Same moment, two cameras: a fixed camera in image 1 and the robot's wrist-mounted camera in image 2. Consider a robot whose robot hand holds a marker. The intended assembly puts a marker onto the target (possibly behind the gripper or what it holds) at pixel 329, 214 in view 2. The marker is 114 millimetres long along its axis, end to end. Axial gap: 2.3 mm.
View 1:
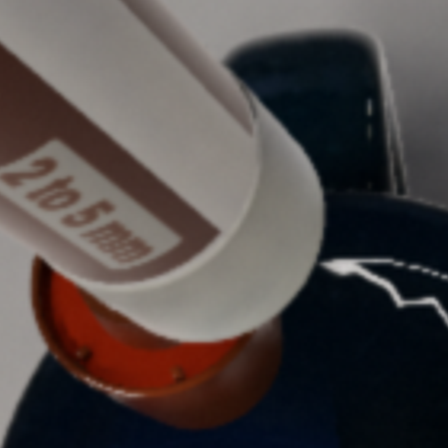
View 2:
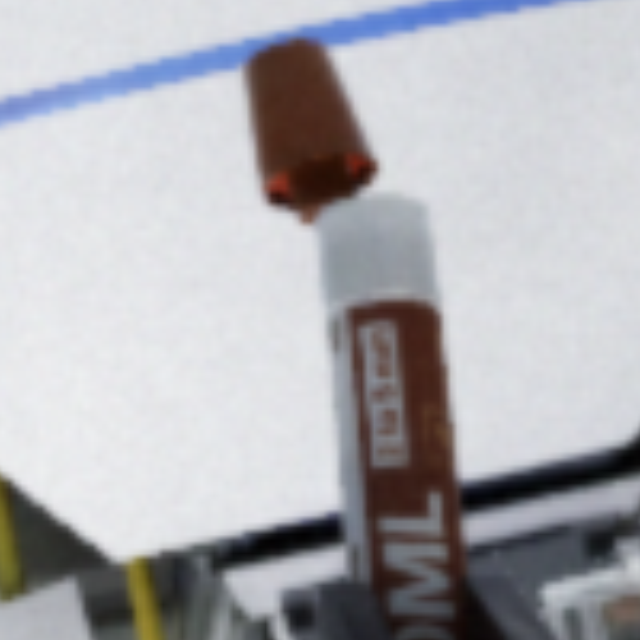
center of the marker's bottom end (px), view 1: (210, 226)
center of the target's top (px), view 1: (135, 257)
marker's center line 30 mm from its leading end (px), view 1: (51, 91)
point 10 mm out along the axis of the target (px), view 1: (106, 217)
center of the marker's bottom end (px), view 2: (372, 216)
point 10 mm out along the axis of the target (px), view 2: (345, 272)
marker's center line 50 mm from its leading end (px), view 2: (404, 539)
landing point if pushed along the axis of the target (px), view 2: (368, 203)
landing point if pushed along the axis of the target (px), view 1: (215, 235)
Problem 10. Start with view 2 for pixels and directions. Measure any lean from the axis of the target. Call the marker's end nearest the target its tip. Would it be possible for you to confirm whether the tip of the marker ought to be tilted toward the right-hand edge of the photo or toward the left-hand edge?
It ought to be tilted toward the left-hand edge.
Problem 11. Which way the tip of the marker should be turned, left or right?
It should be turned to the left.
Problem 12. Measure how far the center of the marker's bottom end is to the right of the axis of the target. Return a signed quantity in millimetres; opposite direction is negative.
6.3
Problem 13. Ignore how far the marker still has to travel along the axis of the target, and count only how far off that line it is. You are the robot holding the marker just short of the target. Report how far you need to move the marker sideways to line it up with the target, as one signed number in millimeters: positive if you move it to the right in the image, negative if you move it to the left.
-6.3 mm
